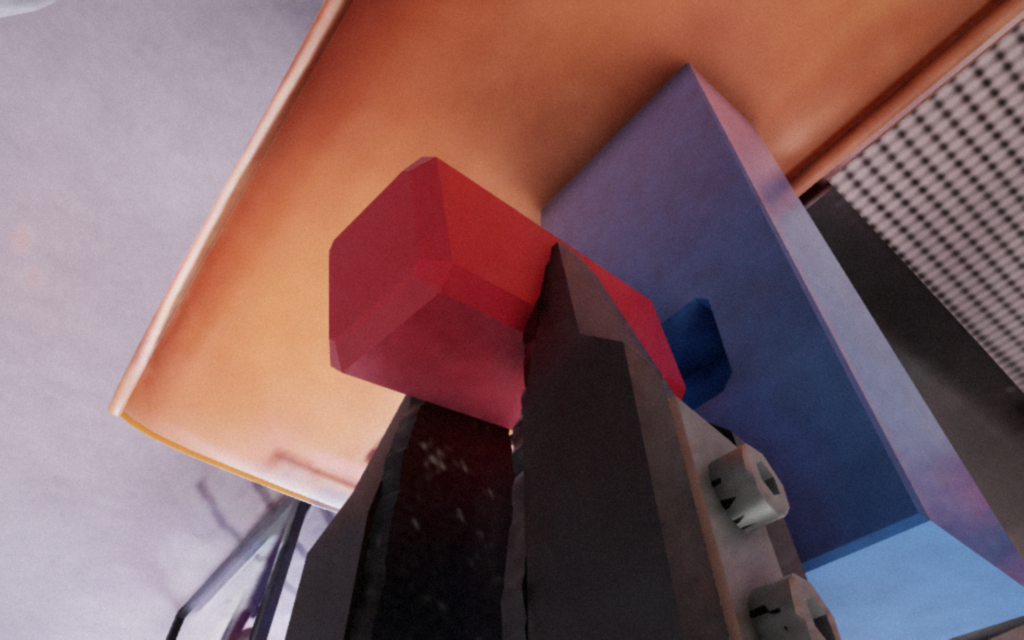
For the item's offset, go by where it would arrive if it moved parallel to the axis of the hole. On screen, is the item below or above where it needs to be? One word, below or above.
below
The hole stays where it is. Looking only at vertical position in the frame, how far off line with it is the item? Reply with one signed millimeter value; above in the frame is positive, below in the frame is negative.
-5 mm
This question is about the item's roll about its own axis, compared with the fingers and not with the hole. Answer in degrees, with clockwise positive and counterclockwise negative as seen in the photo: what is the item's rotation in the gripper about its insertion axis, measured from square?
+2°
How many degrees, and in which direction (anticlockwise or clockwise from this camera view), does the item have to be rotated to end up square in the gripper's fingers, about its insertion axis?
2°, anticlockwise
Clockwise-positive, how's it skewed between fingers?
+2°
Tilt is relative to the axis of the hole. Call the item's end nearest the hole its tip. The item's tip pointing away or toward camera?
away
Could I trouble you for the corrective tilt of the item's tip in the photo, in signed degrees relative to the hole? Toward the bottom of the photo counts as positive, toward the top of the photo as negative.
+4°
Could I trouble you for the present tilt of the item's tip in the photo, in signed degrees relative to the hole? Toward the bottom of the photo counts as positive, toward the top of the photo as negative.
-4°
